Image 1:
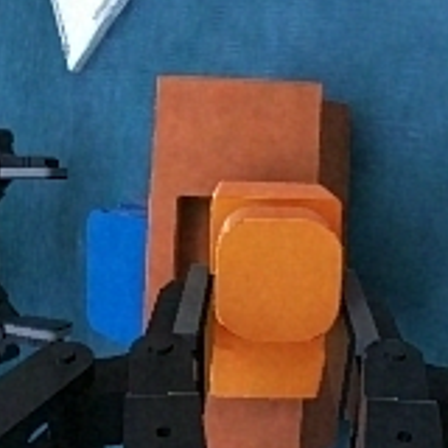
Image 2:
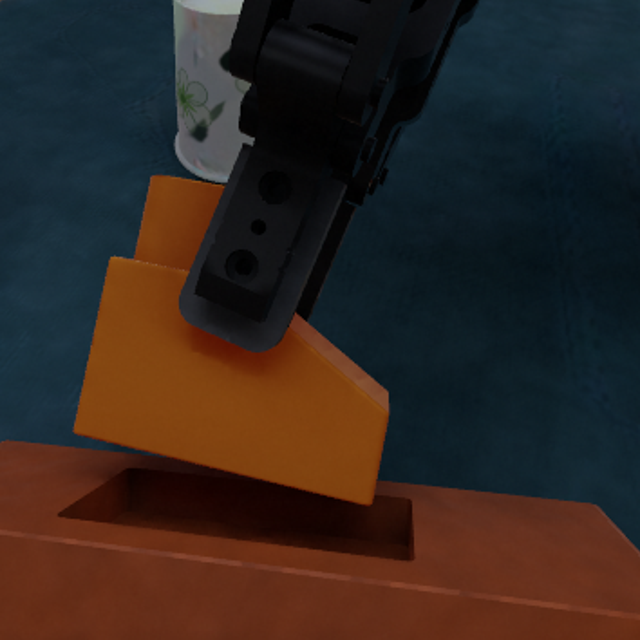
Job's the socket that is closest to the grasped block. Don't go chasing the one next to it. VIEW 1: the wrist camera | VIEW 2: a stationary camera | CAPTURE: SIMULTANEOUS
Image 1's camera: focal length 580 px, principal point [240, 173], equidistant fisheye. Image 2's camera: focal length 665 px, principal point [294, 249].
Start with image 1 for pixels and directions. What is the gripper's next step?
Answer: Tilt the grasped block's back end 8 degrees up in the image, pivoting on its leading end. Shift the grasped block 14.0 mm left and 6.2 mm down in the image. Then slide it straight in.
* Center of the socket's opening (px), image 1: [223, 297]
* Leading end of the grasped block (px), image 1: [266, 282]
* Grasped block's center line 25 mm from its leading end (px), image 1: [269, 306]
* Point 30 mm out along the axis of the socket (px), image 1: [218, 315]
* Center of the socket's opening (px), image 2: [248, 506]
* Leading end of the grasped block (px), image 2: [233, 451]
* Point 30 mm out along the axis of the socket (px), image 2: [257, 358]
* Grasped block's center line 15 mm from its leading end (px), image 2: [246, 385]
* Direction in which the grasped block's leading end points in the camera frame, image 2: [-0.19, 0.98, -0.05]
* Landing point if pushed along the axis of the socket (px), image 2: [231, 483]
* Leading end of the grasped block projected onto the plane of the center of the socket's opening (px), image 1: [266, 279]
